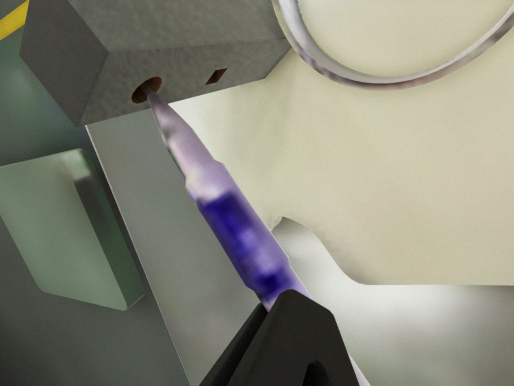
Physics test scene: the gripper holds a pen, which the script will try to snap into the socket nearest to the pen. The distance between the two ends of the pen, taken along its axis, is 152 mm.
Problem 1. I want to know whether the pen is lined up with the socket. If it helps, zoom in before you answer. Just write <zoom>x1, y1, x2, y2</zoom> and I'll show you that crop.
<zoom>100, 40, 250, 190</zoom>
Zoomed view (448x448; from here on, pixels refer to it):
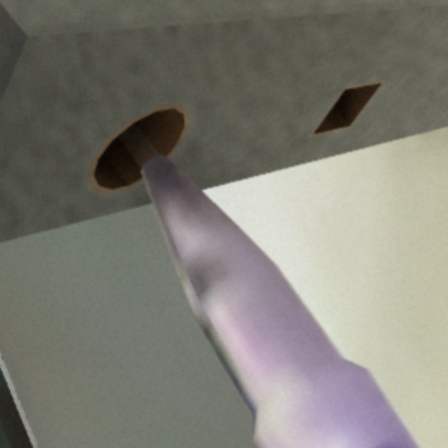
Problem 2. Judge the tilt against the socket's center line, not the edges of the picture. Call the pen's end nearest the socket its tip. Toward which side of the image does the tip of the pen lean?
Right
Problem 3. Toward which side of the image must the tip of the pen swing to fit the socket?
Left
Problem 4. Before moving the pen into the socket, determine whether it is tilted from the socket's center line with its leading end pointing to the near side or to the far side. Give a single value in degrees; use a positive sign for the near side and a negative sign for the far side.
-5
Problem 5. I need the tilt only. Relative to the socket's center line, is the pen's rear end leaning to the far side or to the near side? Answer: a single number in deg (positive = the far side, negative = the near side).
-5
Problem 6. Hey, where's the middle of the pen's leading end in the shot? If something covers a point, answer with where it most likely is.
(153, 165)
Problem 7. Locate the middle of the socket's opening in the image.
(142, 150)
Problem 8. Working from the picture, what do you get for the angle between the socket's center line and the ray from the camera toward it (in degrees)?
65 degrees
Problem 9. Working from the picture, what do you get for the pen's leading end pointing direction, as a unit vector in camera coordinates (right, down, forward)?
[-0.56, -0.82, 0.11]
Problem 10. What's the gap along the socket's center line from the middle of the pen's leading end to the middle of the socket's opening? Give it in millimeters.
2 mm
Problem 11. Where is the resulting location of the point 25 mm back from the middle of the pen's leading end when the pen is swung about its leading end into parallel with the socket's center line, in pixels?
(328, 386)
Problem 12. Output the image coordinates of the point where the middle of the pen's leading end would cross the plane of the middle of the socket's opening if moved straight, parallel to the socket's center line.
(141, 149)
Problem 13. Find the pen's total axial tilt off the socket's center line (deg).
7 degrees
